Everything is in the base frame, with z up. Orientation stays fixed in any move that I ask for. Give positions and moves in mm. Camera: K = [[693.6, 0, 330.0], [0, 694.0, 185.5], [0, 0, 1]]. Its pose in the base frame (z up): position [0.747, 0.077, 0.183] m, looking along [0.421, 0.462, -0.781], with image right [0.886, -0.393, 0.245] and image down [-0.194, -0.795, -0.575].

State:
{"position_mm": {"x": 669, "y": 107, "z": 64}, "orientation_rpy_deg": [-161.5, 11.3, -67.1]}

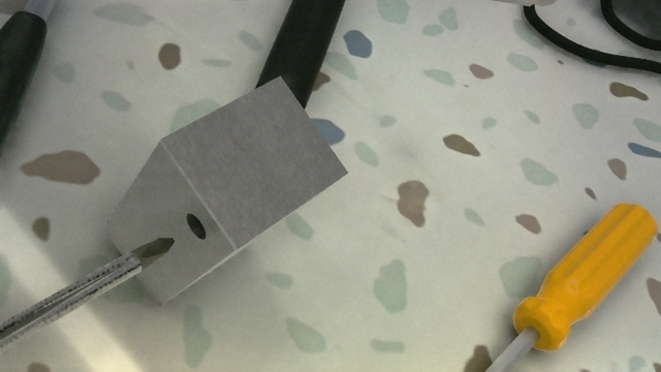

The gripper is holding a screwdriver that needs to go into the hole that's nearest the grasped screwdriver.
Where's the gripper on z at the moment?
64 mm
